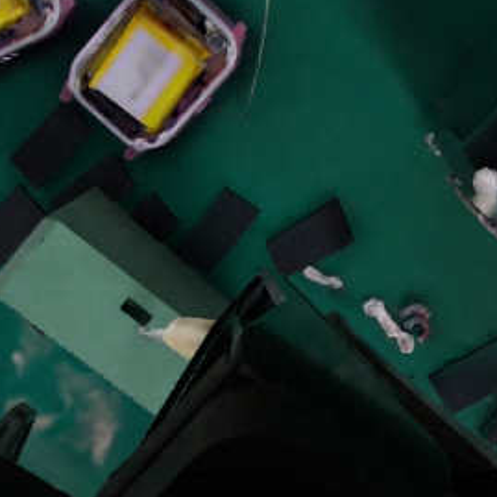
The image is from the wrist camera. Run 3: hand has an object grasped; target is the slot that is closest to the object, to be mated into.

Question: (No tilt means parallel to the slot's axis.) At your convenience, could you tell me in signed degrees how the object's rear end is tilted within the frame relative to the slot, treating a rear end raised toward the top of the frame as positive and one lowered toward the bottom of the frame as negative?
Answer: +3°
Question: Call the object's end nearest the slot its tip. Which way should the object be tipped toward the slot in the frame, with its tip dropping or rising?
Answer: rising
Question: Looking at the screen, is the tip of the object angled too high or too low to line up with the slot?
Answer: Too low
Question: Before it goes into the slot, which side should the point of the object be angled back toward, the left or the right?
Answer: It should be angled back toward the right.
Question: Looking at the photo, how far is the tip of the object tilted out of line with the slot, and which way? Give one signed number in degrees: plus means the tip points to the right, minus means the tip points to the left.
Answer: -2°
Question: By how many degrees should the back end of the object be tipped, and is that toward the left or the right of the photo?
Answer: 2°, toward the left.
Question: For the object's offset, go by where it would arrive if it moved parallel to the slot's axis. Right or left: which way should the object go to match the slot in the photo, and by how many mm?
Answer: Left, 1.3 mm
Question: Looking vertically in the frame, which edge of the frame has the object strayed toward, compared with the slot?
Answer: The bottom edge
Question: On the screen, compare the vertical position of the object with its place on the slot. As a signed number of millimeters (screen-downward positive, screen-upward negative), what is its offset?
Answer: +4.3 mm
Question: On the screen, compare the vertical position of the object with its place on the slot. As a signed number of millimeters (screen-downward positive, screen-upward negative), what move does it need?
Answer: -4.3 mm
